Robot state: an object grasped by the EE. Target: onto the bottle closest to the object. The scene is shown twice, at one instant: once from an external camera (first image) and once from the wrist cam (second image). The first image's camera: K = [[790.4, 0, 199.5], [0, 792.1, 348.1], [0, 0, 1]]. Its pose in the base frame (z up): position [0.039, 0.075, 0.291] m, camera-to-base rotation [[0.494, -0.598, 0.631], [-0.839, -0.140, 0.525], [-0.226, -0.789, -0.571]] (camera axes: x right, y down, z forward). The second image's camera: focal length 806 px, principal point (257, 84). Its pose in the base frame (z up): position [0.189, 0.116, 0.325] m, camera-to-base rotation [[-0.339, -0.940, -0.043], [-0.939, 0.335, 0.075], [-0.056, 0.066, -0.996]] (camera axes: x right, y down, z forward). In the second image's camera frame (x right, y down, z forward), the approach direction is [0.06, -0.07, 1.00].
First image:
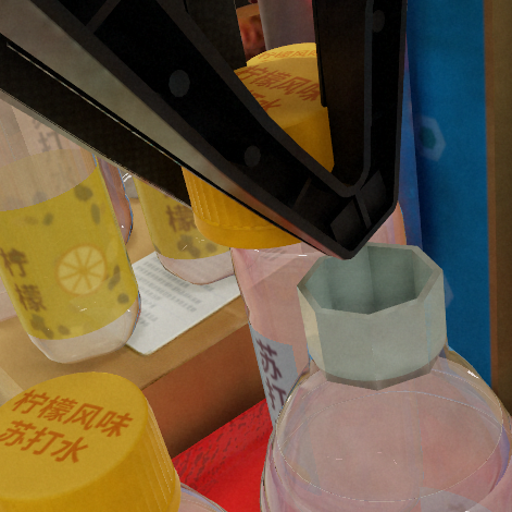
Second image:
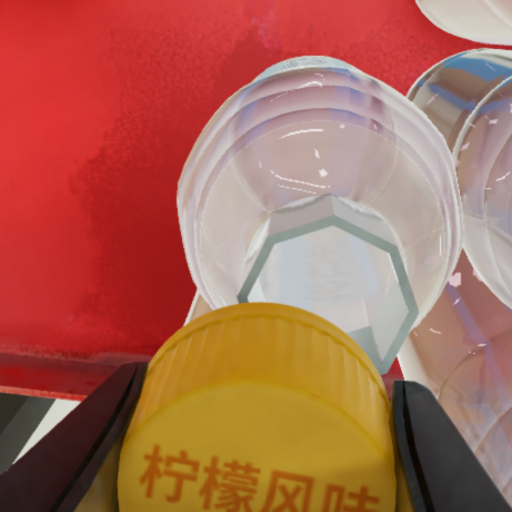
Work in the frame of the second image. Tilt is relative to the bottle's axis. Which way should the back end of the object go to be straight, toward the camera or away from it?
Toward the camera, by 2°.
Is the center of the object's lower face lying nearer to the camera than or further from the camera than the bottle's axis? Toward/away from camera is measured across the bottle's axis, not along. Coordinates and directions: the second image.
further
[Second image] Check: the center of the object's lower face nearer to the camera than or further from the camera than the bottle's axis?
further
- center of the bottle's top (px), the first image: (368, 278)
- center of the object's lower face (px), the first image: (283, 198)
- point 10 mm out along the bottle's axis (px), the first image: (362, 229)
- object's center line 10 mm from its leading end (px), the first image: (272, 144)
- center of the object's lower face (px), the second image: (262, 426)
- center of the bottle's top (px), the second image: (328, 305)
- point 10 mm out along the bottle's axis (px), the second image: (330, 331)
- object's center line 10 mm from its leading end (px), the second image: (257, 475)
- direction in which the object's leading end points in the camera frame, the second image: [0.06, -0.10, 0.99]
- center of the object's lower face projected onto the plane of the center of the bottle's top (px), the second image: (268, 364)
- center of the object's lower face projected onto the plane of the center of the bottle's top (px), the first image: (300, 288)
